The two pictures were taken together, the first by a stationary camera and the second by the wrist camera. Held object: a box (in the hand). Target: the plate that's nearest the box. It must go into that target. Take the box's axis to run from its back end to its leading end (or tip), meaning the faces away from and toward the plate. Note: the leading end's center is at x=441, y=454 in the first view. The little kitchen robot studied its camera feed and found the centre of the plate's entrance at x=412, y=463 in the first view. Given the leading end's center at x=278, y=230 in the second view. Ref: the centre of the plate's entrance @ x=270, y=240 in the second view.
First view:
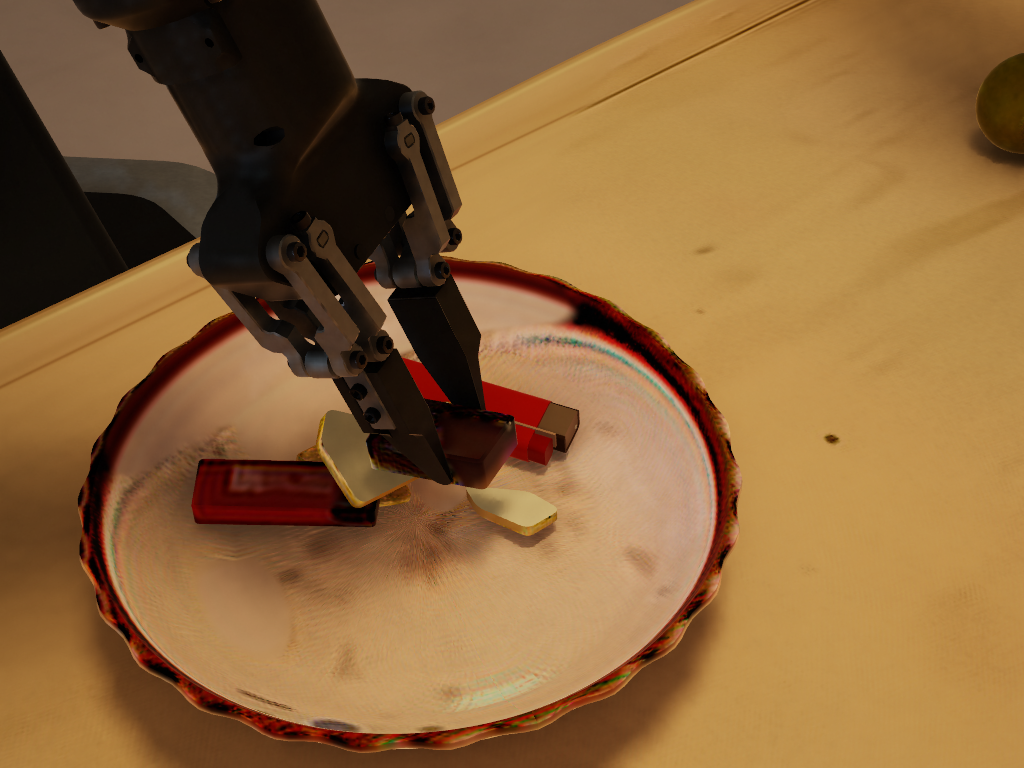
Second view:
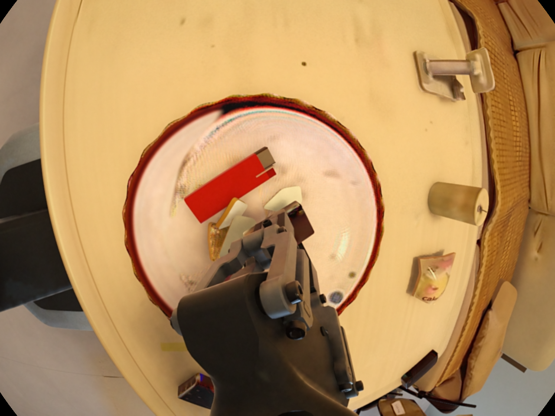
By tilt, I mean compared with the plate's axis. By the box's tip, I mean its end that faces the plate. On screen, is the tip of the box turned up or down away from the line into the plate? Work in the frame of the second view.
up

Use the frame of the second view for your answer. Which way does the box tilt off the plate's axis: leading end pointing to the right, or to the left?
right

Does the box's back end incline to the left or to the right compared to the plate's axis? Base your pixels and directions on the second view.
left

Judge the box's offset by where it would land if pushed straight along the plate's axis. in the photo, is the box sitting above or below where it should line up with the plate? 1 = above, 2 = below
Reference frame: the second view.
1

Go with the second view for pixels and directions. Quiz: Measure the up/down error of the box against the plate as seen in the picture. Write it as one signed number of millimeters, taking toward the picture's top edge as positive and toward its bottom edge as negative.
+8.5 mm
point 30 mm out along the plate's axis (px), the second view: x=281, y=254
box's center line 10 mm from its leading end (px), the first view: x=437, y=432
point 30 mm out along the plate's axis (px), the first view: x=407, y=400
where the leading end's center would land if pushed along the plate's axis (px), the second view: x=277, y=229

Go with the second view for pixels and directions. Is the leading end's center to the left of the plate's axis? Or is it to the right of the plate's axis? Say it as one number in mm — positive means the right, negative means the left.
5.6

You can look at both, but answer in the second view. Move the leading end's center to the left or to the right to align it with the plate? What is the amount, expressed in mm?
5.6 mm left
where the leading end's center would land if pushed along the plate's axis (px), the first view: x=441, y=462

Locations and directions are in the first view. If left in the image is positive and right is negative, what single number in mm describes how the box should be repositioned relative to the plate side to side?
+10.1 mm

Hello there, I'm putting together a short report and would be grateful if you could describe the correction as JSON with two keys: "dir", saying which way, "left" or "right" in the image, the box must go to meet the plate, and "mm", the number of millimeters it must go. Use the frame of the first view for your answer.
{"dir": "left", "mm": 10.1}
